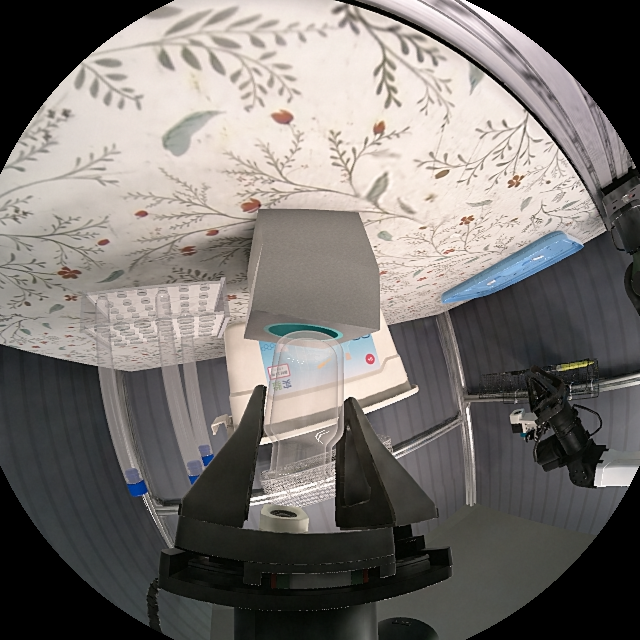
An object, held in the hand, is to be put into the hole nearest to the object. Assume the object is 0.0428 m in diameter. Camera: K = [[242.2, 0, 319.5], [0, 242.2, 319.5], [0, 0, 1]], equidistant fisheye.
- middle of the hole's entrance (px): (303, 333)
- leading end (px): (309, 346)
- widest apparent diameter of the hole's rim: 70 px
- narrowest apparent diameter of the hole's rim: 15 px
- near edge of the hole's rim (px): (303, 325)
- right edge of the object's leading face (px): (340, 349)
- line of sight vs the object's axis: 59 degrees
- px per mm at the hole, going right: 1.6
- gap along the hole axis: 0.0081 m
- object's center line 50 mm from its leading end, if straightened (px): (303, 425)
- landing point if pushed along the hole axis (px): (310, 334)

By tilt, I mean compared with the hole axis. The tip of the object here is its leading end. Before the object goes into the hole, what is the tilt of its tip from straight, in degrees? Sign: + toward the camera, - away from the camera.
-22°

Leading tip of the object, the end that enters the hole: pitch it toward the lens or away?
Toward the lens

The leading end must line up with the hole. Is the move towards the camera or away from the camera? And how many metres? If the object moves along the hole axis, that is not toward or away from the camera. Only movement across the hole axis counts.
Can't tell exactly from this view: probably between 0.0100 m towards and 0.0030 m away. A closer look or another angle would help.
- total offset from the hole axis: 0.0047 m
